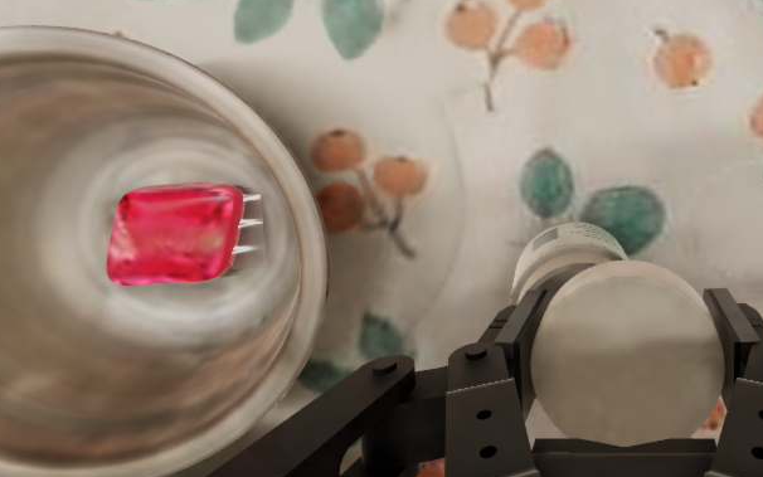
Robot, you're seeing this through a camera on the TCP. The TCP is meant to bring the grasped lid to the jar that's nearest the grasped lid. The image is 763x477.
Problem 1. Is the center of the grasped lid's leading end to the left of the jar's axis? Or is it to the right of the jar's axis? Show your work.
Leading end at (627,345), jar at (580,326)
Gap along the axis ≈ 19.4 mm
Pushed straight on, it lands at (617,316)
Its miss has a component of 37.9 px right
Scale that way ≈ 3.09 px/mm
Offset = 37.9 / 3.09 = 12.3 mm
So: right

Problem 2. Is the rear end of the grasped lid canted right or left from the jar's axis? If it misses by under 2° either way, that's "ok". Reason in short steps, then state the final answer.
Leading end at (627,345)
10 mm back along its center line: (626,365)
If it were straight, that would be at (633,364)
The difference has a component of 6.7 px left
At about 3.78 px/mm, that's 6.7 / 3.78 = 1.8 mm
Its rear end leans asin(1.8 / 10) = 10° that way, so its leading end points right
So: left

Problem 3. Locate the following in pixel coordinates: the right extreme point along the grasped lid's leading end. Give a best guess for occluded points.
(714,328)
